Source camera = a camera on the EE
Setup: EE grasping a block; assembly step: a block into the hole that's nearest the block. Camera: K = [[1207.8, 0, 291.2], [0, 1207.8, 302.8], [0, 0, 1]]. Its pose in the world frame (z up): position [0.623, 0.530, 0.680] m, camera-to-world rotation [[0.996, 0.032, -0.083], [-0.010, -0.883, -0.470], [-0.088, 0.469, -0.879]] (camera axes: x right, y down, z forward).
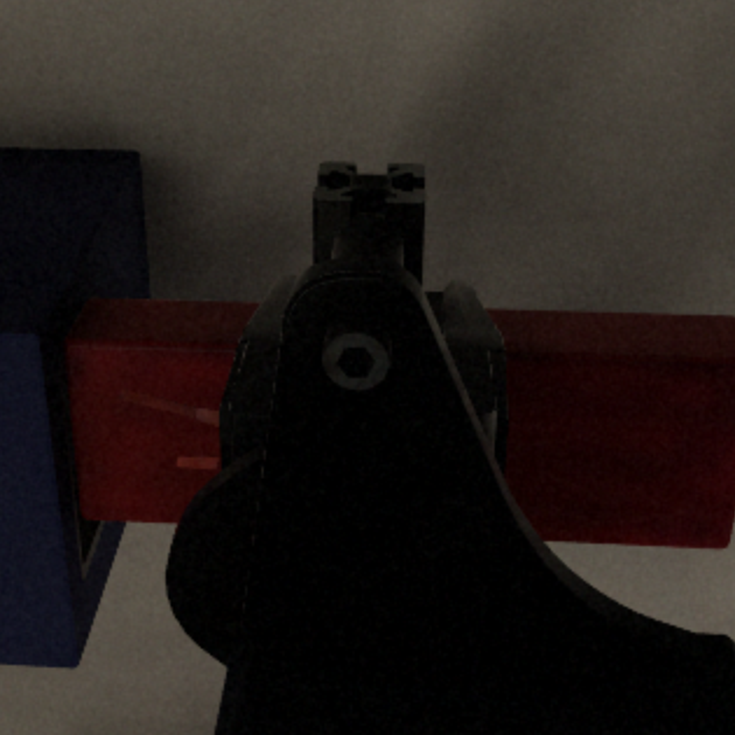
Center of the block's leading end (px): (80, 407)
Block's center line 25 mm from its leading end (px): (254, 417)
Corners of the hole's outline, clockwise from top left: (91, 318), (109, 496), (83, 567), (61, 379)
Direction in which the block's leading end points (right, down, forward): [-1.00, -0.05, 0.08]
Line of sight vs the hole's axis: 76.0°

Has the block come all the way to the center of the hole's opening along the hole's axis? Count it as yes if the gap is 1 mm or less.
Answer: Yes
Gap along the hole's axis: 0.7 mm
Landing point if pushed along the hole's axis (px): (76, 407)

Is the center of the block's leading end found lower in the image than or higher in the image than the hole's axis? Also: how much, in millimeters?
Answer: 5.1 mm higher

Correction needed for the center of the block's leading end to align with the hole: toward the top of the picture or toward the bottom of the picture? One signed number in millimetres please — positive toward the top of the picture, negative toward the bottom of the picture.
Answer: -5.1

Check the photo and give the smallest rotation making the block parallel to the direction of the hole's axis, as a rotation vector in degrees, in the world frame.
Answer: [0, 0, 1]

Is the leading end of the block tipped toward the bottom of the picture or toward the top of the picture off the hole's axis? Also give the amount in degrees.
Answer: 0.8° up

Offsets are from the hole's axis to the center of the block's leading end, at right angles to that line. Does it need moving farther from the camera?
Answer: Yes.

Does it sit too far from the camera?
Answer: No.

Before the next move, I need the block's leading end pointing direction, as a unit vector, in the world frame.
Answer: [-1.00, 0.02, 0.00]

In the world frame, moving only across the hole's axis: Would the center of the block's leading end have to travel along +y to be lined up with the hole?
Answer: No

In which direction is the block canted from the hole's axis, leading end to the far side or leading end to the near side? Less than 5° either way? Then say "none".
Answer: none

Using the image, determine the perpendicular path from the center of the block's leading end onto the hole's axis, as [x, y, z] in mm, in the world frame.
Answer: [0.0, -8.6, -3.5]

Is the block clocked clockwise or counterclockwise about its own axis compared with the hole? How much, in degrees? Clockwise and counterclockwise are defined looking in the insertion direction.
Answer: 2.6° clockwise

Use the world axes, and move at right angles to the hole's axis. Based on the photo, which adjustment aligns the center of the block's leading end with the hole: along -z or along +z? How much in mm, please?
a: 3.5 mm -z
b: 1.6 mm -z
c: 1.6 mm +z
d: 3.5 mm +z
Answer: a

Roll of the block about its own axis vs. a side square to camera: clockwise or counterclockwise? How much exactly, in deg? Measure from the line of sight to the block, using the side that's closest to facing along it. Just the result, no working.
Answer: 30.8° counterclockwise
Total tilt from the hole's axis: 0.9°
